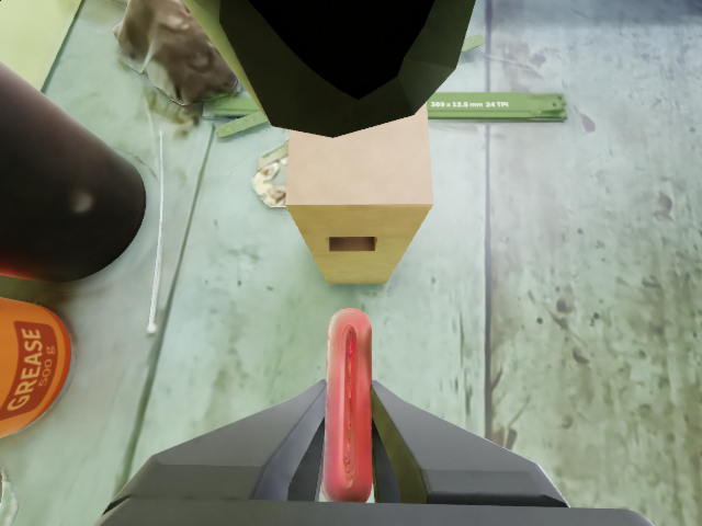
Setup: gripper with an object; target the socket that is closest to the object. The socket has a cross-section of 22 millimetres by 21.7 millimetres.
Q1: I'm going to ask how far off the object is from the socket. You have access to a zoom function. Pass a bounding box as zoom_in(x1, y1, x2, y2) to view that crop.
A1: zoom_in(210, 180, 530, 500)
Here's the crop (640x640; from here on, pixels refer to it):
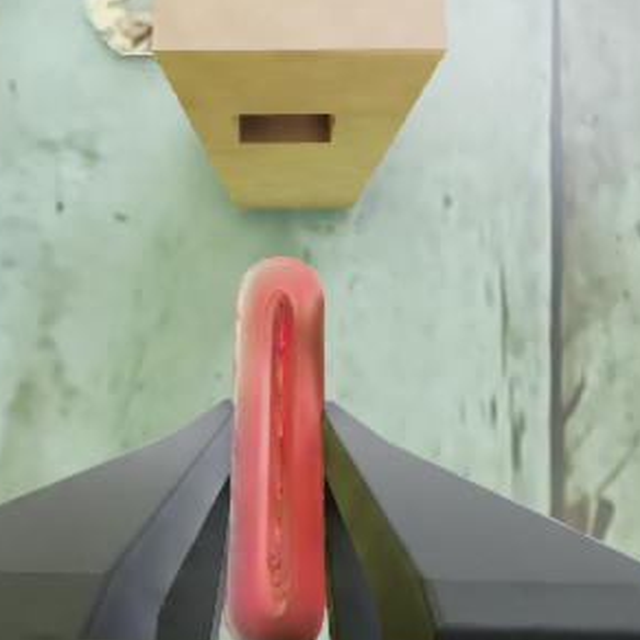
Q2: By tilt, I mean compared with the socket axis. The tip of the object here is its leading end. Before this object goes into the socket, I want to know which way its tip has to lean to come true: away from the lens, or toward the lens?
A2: Toward the lens
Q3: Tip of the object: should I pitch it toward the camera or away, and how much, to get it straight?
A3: Toward, 6.4°
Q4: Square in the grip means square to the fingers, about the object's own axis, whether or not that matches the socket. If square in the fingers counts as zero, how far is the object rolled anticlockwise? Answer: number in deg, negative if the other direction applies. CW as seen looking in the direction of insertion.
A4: +3.6
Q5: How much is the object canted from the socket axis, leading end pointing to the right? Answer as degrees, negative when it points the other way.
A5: +1.1
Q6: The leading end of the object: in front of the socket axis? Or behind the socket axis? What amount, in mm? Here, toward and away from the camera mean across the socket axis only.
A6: In front, 1.6 mm
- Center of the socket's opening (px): (284, 129)
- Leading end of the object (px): (283, 263)
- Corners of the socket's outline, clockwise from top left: (230, 114), (336, 113), (330, 143), (239, 143)
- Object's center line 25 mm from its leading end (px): (281, 391)
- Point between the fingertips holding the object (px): (279, 431)
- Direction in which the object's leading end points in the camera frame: [0.02, -0.94, 0.35]
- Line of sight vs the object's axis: 79.1°
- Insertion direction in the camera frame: [0.00, -0.97, 0.24]
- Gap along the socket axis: 29.7 mm
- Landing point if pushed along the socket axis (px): (283, 127)
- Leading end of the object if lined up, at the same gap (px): (284, 264)
